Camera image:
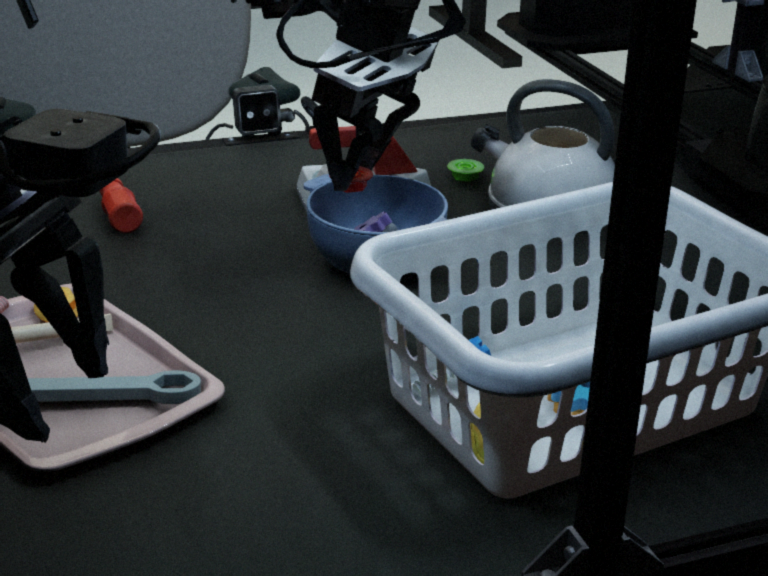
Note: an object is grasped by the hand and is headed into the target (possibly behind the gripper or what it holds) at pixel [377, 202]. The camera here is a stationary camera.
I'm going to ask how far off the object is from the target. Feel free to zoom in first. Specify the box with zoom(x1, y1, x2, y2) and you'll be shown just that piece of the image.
zoom(170, 50, 520, 400)
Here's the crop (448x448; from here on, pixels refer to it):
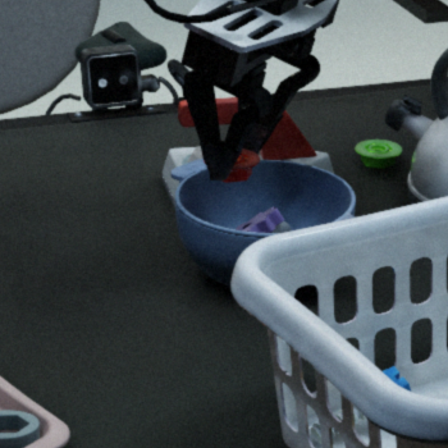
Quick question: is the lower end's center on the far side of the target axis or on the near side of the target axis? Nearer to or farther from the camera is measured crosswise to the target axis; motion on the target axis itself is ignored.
Far side
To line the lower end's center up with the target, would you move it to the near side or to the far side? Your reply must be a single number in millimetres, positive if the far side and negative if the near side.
-5.4
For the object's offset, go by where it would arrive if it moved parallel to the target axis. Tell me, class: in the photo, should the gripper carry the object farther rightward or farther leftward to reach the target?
It should carry it farther rightward.
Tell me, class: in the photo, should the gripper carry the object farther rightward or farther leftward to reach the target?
It should carry it farther rightward.
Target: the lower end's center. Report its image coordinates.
(232, 175)
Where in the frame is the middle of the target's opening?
(265, 195)
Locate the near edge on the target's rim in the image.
(266, 233)
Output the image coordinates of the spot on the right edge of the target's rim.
(352, 196)
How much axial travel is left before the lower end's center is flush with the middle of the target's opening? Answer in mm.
12.0 mm
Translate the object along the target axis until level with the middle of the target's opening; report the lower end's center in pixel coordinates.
(232, 191)
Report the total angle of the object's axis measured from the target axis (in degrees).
1°
